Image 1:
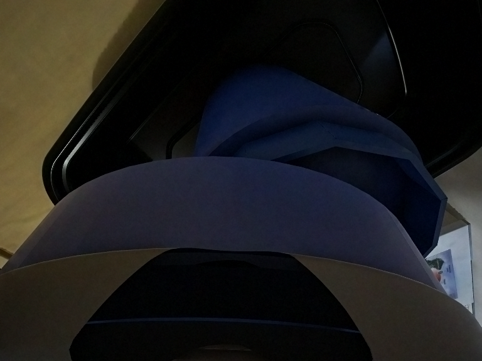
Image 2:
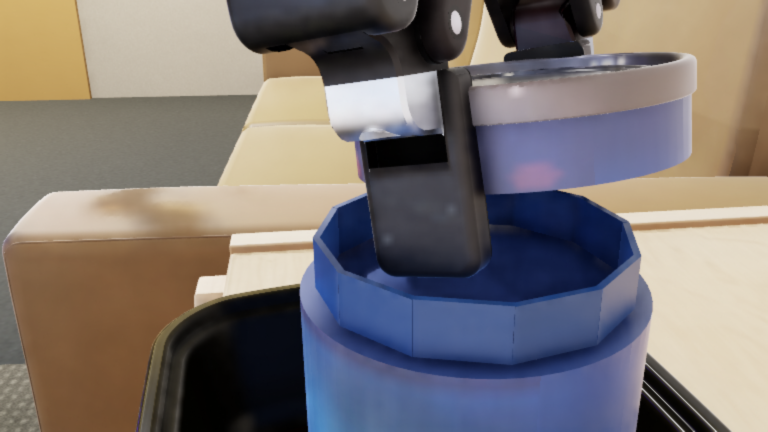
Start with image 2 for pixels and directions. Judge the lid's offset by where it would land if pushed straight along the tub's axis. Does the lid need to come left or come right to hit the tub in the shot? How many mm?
Left, 8.4 mm

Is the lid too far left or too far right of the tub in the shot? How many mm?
Right, 8.4 mm

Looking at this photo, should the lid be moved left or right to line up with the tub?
It should be moved left.

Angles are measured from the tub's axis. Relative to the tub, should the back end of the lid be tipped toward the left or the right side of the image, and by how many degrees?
Toward the right side, 7 degrees

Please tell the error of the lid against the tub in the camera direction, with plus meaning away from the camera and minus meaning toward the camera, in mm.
+21.7 mm

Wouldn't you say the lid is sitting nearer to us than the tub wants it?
No

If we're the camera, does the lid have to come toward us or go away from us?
toward us

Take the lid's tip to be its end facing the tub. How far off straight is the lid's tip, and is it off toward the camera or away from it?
7°, toward the camera

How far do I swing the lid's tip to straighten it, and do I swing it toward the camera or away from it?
7°, away from the camera
